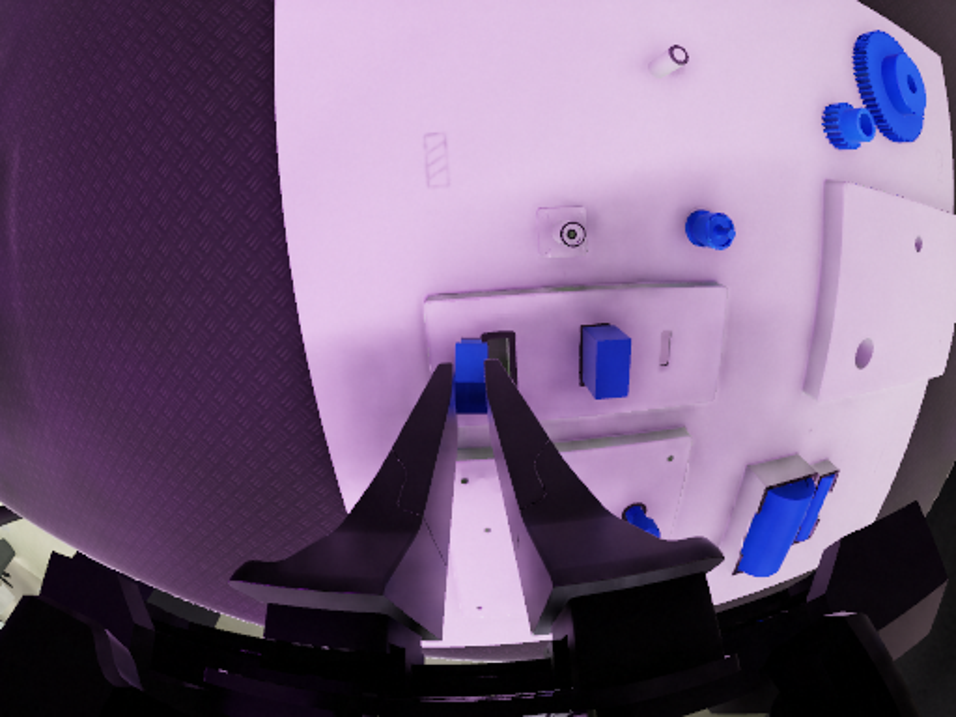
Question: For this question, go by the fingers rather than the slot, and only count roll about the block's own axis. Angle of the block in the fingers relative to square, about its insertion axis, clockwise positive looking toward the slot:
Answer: +5°
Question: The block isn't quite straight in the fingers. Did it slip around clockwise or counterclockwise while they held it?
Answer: It slipped around clockwise, 5 degrees.
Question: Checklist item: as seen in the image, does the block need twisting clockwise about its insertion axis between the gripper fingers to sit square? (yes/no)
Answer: No
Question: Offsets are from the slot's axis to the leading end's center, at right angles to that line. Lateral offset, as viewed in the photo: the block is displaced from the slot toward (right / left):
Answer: Left
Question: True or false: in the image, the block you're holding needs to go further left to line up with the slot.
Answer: False
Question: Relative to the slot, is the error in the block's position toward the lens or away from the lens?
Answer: Toward the lens
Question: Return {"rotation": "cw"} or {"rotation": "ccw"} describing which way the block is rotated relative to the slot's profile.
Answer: {"rotation": "cw"}
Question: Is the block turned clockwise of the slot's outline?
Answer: Yes.
